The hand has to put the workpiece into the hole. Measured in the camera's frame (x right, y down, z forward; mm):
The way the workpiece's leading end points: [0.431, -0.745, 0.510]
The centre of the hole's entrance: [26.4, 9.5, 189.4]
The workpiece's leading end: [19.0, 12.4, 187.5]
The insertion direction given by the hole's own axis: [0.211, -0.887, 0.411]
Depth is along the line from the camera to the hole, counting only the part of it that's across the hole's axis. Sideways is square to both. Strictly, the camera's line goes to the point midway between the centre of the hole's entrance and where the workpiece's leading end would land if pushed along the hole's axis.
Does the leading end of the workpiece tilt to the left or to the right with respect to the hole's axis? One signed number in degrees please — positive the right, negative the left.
13
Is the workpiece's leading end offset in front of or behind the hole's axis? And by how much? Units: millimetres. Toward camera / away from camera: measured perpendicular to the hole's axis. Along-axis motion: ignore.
0.7 mm in front
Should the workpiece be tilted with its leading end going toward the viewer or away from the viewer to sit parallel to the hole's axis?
Toward
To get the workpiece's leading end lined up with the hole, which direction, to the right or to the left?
Right
